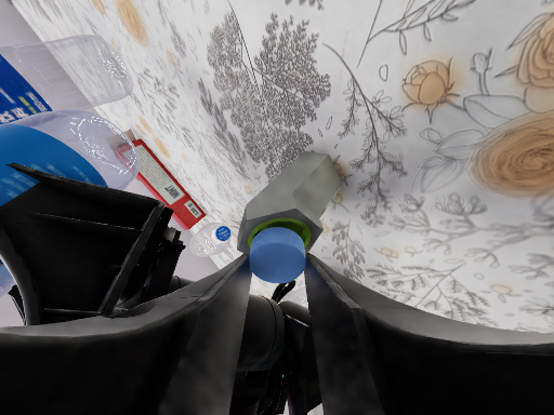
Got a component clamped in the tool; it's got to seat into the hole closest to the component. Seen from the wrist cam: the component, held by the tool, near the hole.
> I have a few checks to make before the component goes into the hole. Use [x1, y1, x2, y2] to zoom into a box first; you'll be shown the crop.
[220, 200, 340, 320]
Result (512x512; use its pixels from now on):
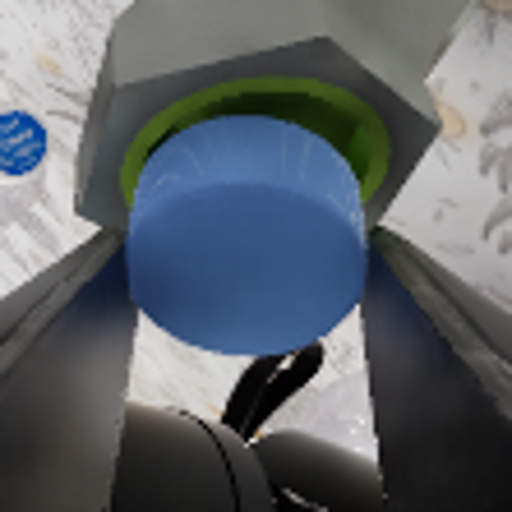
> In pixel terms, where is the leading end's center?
x=247, y=206
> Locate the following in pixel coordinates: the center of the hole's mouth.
x=257, y=173
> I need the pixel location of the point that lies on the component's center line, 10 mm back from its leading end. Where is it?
x=245, y=256
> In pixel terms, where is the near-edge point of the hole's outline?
x=245, y=93
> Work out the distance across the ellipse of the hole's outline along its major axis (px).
233 px
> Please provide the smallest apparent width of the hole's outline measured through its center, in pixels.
146 px
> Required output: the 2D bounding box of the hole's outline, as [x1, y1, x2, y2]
[140, 91, 370, 241]
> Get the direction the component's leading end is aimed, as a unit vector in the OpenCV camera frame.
[0.03, -0.49, 0.87]
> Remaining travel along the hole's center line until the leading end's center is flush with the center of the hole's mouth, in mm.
6.3 mm
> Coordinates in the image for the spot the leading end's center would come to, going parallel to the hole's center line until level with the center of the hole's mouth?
x=242, y=172
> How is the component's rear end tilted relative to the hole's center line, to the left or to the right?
left
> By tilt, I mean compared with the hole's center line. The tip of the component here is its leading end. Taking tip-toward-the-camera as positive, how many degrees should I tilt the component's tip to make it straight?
13 degrees
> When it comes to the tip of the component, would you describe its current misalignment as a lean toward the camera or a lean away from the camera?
Away
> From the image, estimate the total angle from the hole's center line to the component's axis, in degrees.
15 degrees
